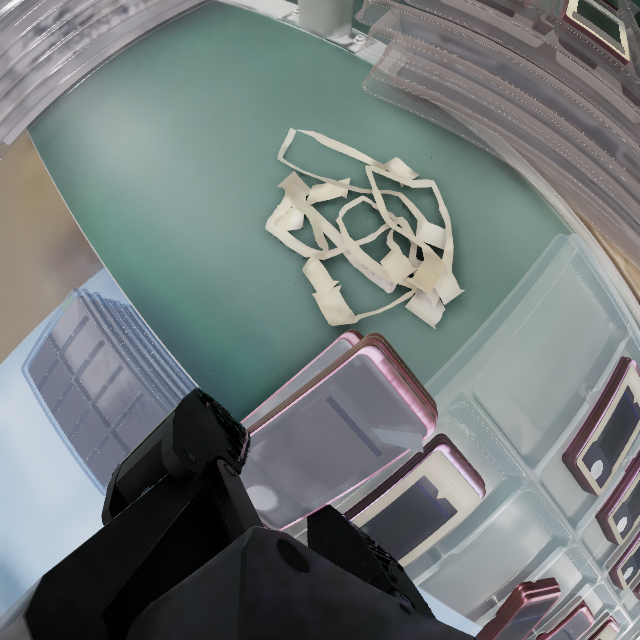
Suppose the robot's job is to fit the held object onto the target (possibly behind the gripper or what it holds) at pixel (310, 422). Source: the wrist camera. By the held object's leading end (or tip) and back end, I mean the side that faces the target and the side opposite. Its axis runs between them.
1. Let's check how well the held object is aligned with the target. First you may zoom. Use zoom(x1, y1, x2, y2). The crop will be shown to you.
zoom(150, 260, 480, 590)
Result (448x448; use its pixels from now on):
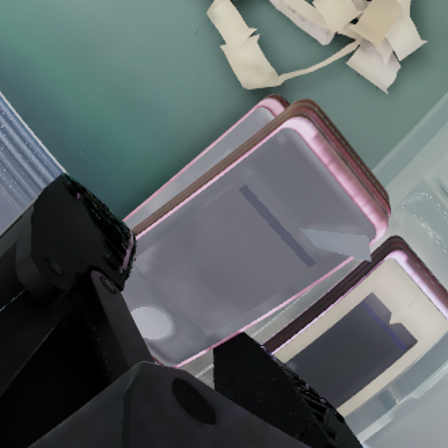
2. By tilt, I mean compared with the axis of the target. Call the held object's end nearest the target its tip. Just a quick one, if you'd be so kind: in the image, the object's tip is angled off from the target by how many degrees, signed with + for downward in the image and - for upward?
-15°
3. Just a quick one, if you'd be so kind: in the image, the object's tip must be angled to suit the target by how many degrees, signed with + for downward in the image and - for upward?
+15°
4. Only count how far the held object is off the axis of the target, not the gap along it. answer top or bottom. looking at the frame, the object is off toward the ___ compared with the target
bottom
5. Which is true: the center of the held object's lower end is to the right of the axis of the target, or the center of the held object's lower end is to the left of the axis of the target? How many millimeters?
Right, 6.5 mm
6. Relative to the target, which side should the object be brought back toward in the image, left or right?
Left
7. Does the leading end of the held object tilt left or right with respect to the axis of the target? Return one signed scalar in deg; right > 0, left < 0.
2
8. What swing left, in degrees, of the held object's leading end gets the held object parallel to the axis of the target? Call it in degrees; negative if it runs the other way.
2
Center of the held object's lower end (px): (234, 238)
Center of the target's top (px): (218, 221)
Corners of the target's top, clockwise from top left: (87, 243), (272, 92), (353, 190), (167, 336)
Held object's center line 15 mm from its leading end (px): (232, 258)
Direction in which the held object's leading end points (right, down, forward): [0.05, -0.11, 0.99]
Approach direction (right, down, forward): [0.01, 0.14, 0.99]
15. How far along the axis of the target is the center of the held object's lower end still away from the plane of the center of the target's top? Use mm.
Can't tell exactly from nearly end-on: about 15 to 35 mm. A look from the side would help.
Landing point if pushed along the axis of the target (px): (234, 228)
